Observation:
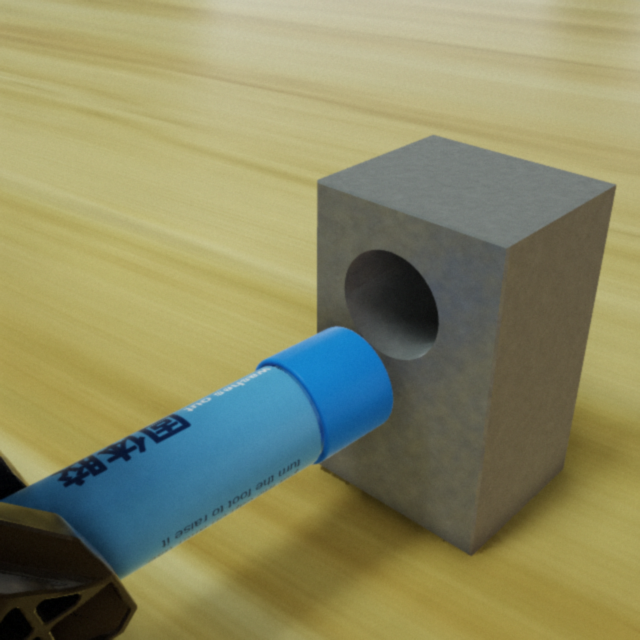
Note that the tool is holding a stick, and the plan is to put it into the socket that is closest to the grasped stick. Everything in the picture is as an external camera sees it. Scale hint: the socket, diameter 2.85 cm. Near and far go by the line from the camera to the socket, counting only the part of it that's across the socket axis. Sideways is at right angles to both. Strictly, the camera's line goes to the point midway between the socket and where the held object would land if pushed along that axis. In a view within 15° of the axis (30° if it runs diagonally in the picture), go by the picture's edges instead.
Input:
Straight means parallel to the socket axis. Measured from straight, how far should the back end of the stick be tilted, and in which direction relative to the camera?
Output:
6.3°, toward the camera
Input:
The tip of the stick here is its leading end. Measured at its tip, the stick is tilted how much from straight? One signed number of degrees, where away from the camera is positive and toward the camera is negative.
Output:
-6.3°
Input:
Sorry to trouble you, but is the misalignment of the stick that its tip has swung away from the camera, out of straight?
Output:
No
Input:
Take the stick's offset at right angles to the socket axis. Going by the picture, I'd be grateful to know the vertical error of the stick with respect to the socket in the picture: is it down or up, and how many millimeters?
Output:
Down, 10 mm
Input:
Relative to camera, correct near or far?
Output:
Near
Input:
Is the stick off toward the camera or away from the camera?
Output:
away from the camera
